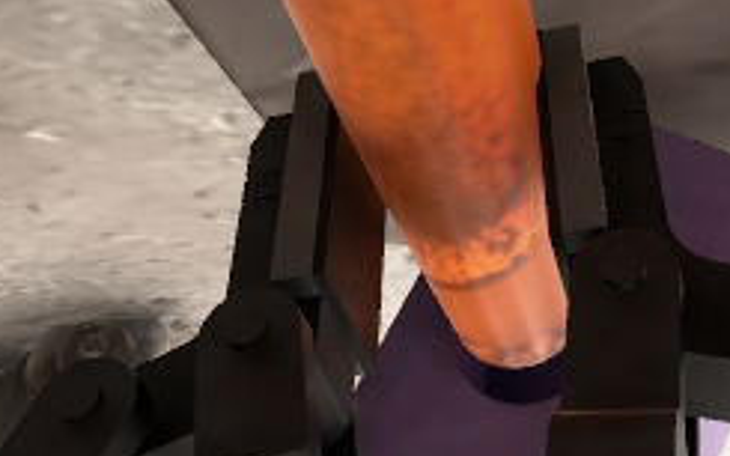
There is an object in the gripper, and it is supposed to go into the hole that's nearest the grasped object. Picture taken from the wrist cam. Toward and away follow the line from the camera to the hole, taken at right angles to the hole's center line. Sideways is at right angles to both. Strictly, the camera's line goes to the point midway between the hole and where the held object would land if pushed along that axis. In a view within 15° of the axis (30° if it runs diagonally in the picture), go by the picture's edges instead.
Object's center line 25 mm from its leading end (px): [493, 236]
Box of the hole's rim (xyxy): [447, 251, 603, 404]
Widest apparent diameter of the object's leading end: 130 px
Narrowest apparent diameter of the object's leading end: 113 px
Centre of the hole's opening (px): [524, 325]

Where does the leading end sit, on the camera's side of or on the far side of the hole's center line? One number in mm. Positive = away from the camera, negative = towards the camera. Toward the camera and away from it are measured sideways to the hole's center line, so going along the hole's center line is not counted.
2
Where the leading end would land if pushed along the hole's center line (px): [521, 314]
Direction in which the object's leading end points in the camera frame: [0.15, 0.60, 0.78]
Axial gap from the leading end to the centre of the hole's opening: 2 mm

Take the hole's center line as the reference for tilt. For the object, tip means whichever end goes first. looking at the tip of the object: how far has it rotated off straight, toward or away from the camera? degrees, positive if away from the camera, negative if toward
-9°

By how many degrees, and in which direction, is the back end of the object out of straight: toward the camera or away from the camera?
9°, away from the camera
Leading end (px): [520, 311]
